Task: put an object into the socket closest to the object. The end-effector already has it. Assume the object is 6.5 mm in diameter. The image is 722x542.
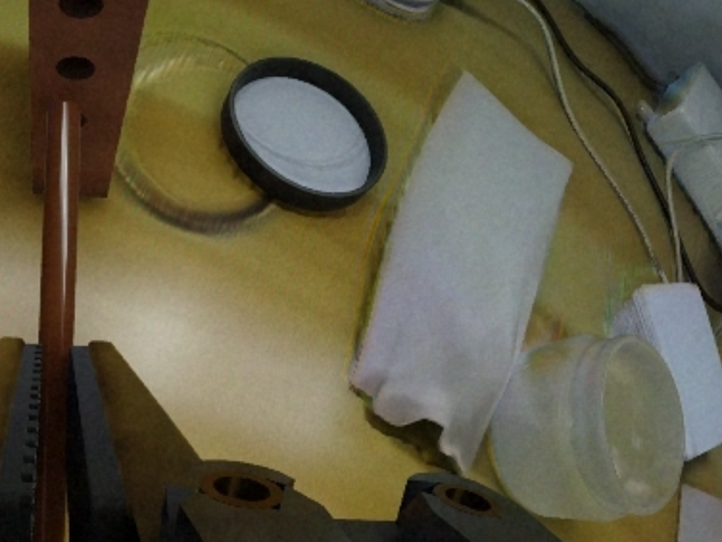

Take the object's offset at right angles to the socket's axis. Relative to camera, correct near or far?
Near
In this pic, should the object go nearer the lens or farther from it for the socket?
Nearer
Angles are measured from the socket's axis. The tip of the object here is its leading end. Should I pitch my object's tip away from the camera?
Yes.
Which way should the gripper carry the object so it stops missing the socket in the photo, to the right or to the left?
It should carry it to the right.
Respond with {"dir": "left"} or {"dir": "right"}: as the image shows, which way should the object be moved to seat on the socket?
{"dir": "right"}
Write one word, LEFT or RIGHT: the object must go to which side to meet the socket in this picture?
RIGHT
